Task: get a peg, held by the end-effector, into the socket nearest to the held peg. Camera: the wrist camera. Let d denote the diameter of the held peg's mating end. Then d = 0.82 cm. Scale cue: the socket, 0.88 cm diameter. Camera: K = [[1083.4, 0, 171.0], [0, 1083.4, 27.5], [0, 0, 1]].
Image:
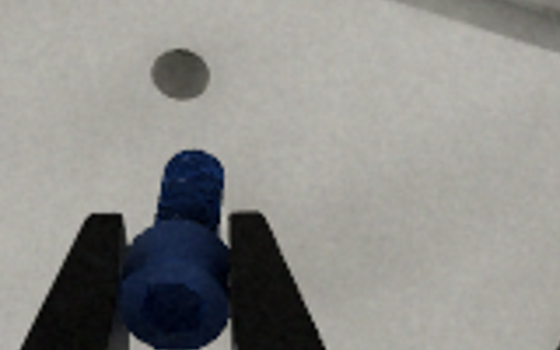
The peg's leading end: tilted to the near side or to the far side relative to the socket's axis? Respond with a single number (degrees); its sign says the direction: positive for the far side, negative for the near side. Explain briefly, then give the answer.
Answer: If it were straight, the peg would be seen about 36° from end-on
It's seen about 31° from end-on
Its tail end leans 36 - 31 = 5° to the near side, so its leading end points to the far side
Final answer: 5

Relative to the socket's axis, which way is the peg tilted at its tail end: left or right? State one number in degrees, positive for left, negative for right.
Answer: -1

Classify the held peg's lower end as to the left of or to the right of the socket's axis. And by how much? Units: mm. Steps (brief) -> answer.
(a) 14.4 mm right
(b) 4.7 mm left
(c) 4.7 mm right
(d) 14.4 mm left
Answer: Leading end at (194, 173), socket at (180, 75)
Gap along the axis ≈ 24.0 mm
Pushed straight in, it lands at (210, 81)
Its miss has a component of 30.8 px right
Scale that way ≈ 6.52 px/mm
Offset = 30.8 / 6.52 = 4.7 mm
Final answer: c

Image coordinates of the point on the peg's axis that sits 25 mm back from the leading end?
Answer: (176, 286)

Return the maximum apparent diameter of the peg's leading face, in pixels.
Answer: 61 px

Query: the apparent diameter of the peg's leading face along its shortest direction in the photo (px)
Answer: 52 px

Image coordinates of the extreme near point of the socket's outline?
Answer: (185, 50)

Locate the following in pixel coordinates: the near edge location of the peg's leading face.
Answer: (199, 146)

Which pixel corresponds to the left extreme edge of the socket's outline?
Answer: (152, 69)

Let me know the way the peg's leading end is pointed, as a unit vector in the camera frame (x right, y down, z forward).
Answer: [0.10, -0.39, 0.92]

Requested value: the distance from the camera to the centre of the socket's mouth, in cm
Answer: 16.6 cm

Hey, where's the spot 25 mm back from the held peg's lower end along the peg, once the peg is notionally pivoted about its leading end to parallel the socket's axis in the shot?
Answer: (171, 301)
